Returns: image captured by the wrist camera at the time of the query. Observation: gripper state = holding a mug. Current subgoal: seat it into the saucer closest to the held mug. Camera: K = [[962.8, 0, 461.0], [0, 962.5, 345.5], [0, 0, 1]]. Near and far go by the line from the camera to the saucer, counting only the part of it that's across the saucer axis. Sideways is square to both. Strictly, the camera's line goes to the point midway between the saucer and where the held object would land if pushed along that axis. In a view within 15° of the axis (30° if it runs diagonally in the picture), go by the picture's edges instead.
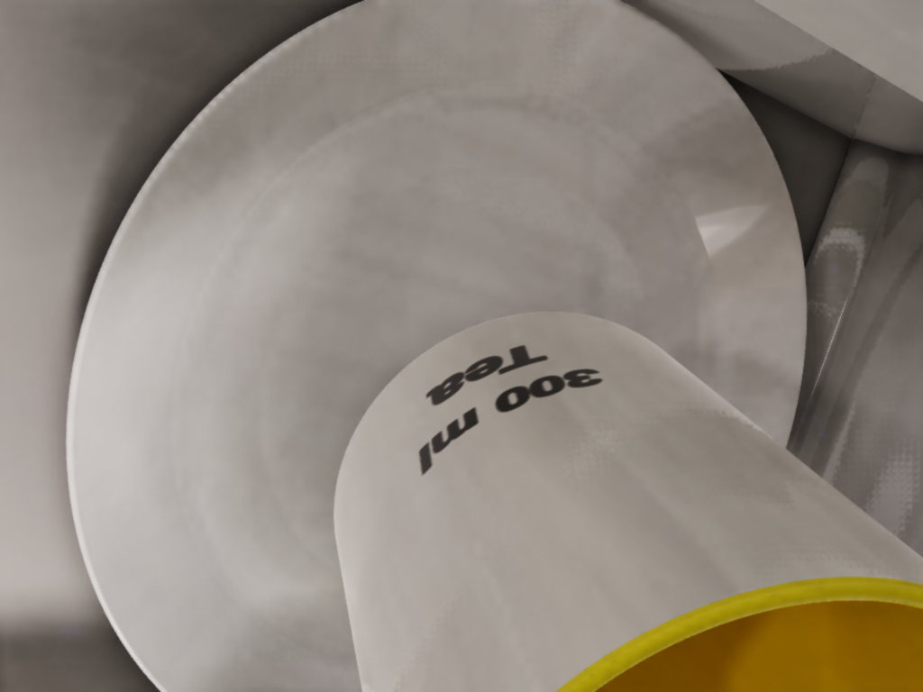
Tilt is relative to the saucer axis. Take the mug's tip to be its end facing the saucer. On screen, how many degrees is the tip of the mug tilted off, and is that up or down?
12°, up
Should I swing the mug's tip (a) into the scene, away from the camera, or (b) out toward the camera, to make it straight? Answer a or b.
b
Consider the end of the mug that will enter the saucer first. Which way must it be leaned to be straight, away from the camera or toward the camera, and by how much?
Toward the camera, 9°
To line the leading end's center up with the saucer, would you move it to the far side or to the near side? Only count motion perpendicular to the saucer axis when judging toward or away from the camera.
Far side
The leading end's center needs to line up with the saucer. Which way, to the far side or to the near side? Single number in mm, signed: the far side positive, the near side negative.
+3
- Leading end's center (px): [528, 494]
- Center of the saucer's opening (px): [508, 410]
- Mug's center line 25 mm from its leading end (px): [567, 560]
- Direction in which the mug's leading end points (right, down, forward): [-0.22, -0.34, 0.92]
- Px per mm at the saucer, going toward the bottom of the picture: 4.3
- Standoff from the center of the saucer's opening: 27 mm
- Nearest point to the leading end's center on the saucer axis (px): [572, 450]
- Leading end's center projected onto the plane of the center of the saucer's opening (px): [467, 449]
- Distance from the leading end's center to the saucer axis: 13 mm
